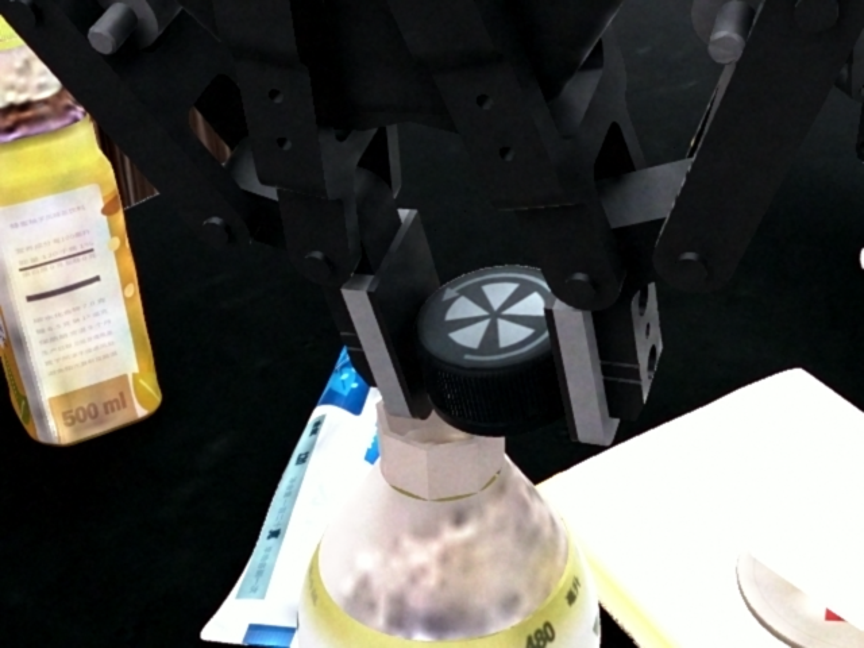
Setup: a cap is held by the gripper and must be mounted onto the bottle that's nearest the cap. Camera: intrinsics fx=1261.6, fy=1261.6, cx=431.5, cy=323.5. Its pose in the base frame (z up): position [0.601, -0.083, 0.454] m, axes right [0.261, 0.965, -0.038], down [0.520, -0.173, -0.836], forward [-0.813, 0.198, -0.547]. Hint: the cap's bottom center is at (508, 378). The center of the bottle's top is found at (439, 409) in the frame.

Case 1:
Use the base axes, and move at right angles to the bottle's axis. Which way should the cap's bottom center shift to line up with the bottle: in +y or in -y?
-y
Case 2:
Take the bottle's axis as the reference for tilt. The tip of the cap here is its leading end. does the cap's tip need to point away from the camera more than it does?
no
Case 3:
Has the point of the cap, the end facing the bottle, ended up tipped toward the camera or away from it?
Away from it
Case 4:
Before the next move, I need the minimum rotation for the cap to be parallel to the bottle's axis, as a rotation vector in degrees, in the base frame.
[-11, -4, 0]
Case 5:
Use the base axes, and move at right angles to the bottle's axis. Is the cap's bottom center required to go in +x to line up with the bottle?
No
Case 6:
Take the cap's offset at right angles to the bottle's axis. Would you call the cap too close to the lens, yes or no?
Yes
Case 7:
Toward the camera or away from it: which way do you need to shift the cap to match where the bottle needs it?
Away
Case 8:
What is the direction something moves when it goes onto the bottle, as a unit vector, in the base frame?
[0.00, 0.00, -1.00]
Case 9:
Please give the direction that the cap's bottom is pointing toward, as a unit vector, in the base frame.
[-0.07, 0.18, -0.98]
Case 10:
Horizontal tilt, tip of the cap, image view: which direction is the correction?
Left
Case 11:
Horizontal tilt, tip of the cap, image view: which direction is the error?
Right
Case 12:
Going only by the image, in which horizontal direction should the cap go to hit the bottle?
Leftward
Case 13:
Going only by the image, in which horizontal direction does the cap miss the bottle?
Rightward
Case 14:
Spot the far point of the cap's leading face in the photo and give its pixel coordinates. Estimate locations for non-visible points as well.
(504, 325)
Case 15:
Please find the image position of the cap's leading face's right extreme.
(590, 366)
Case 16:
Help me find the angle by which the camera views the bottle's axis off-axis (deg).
53 degrees
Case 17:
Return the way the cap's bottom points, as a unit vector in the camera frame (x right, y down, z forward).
[0.20, 0.75, 0.63]
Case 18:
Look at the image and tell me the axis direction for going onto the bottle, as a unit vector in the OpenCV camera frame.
[0.04, 0.84, 0.55]
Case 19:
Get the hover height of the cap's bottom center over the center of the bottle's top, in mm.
9.1 mm
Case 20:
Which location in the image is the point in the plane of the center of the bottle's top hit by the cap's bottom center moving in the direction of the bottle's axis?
(508, 416)
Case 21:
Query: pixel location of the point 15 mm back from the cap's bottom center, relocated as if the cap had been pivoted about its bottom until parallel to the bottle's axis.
(508, 312)
